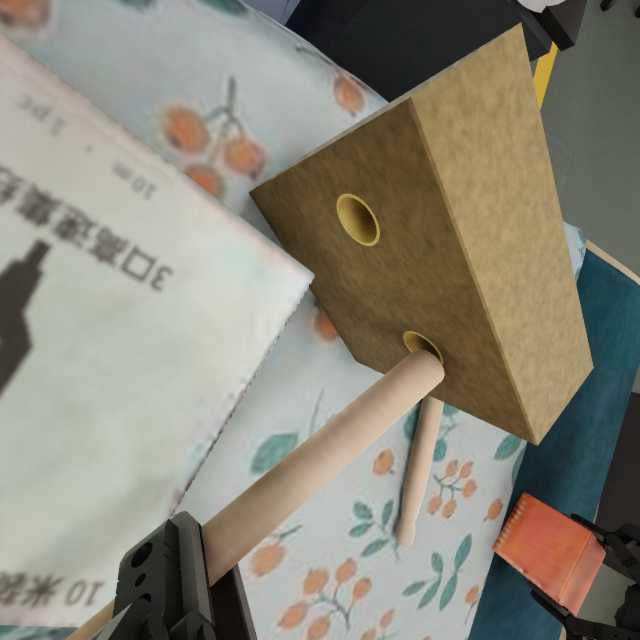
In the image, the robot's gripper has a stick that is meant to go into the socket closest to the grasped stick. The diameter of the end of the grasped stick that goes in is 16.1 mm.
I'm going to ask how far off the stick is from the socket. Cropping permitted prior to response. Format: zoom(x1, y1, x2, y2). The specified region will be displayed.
zoom(320, 290, 480, 450)
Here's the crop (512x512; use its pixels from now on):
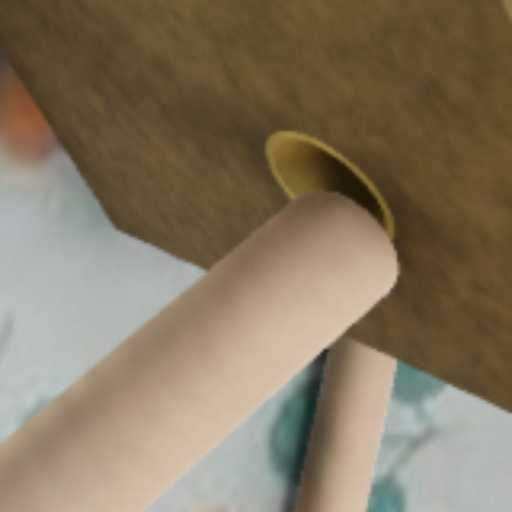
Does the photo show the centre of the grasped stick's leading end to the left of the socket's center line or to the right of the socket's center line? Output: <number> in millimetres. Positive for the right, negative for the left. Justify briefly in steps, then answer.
Leading end at (364, 224), socket at (327, 190)
Gap along the axis ≈ 2.1 mm
Pushed straight in, it lands at (374, 214)
Its miss has a component of 50.6 px to the right
Scale that way ≈ 7.84 px/mm
Offset = 50.6 / 7.84 = 6.5 mm
Answer: 6.5
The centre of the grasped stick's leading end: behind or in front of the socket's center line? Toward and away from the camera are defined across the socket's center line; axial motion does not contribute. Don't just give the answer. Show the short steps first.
Leading end at (364, 224), socket at (327, 190)
Gap along the axis ≈ 2.1 mm
Pushed straight in, it lands at (374, 214)
Its miss has a component of 12.0 px toward the viewer
Scale that way ≈ 3.31 px/mm
Offset = 12.0 / 3.31 = 3.6 mm
Answer: in front
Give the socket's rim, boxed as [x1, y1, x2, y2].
[273, 138, 385, 240]
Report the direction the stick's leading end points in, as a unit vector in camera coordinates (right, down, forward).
[0.78, -0.56, 0.27]
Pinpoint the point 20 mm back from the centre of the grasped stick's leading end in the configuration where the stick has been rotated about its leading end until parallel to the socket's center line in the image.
(265, 331)
